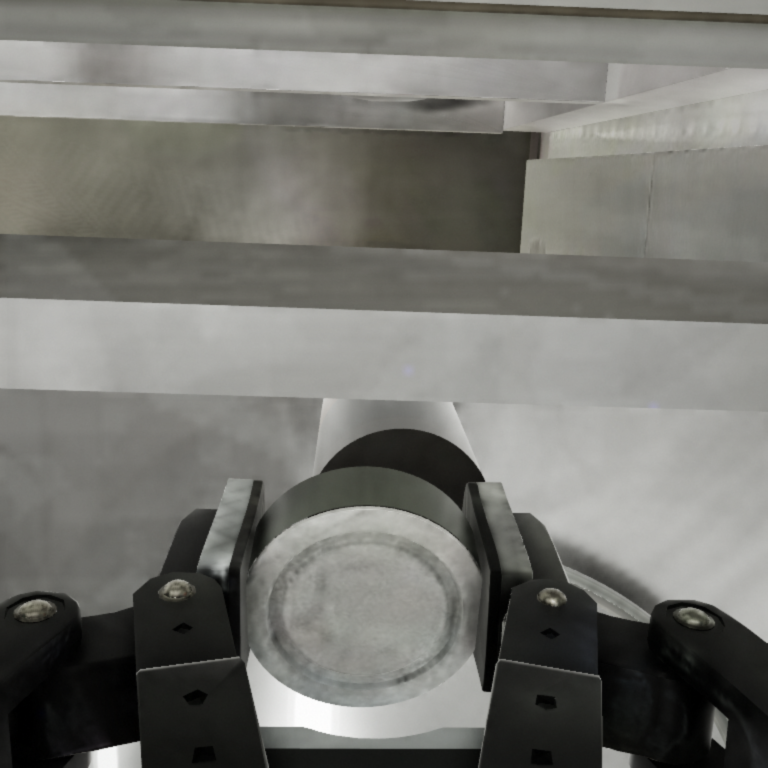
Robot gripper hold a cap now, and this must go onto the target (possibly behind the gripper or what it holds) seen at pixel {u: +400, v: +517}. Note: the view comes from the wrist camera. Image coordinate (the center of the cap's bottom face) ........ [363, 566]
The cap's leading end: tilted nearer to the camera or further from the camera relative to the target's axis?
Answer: Nearer
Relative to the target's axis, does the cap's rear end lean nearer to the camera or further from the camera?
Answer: Further
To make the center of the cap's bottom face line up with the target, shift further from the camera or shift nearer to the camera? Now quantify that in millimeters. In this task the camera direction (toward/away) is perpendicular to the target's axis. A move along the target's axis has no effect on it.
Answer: 6.4 mm further
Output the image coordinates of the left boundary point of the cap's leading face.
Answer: [248, 575]
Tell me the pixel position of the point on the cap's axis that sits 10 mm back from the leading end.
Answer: [364, 602]
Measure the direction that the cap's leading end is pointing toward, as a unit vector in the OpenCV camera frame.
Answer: [-0.04, -0.42, 0.91]
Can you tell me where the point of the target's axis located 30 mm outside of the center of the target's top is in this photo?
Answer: [408, 577]
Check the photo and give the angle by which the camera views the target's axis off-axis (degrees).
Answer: 21.5
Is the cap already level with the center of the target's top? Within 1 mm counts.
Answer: No
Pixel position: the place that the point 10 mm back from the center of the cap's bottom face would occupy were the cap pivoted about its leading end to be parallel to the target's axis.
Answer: [364, 591]
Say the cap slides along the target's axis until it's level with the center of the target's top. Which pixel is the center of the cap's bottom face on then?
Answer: [361, 492]
